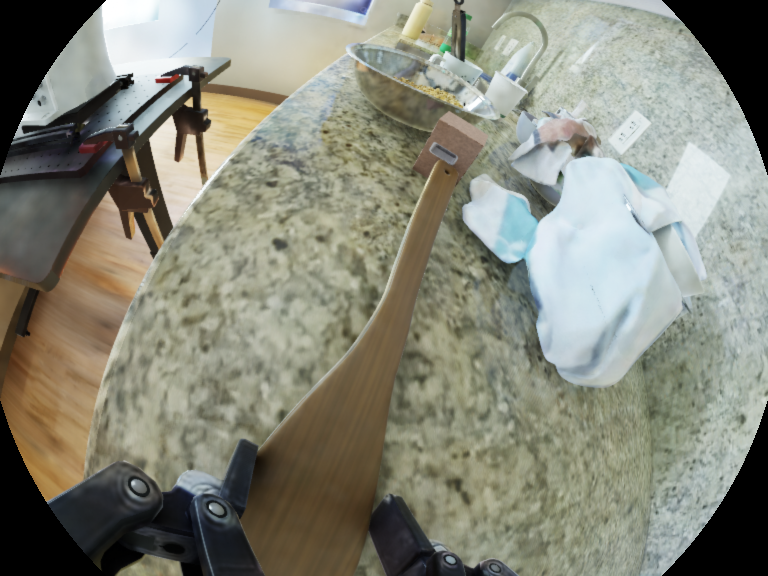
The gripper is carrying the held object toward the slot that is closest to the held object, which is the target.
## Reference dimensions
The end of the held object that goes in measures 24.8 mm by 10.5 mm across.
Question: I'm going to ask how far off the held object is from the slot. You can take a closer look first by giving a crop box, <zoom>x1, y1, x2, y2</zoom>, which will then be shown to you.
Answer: <zoom>410, 120, 510, 220</zoom>
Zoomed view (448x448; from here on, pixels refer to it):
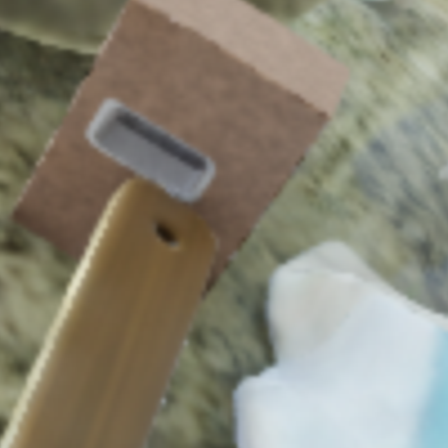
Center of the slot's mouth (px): [150, 151]
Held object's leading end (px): [168, 211]
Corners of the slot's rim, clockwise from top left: [112, 102], [211, 163], [187, 200], [90, 140]
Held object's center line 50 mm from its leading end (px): [125, 322]
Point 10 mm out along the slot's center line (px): [139, 166]
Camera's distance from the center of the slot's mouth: 28.7 cm
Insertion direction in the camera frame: [0.41, -0.70, 0.58]
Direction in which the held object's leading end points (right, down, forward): [0.34, -0.75, 0.57]
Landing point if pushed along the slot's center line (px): [177, 197]
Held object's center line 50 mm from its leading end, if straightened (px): [106, 307]

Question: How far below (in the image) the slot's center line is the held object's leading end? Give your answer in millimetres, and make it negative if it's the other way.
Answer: 9.9

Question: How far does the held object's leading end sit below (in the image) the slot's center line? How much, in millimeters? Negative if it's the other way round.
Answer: 9.9

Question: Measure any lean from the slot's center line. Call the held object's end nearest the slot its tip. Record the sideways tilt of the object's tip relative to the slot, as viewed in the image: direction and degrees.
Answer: Left, 4.4°

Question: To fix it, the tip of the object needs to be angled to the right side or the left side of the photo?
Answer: It needs to be angled to the right side.

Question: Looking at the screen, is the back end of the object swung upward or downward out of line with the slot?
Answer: downward

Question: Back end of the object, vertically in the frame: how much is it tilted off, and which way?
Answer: 2.6°, down

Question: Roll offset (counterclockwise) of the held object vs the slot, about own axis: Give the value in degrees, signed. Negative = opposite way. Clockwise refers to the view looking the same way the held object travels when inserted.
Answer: -8.6

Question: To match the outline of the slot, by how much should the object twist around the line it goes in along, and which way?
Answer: Anticlockwise, 8.6°.
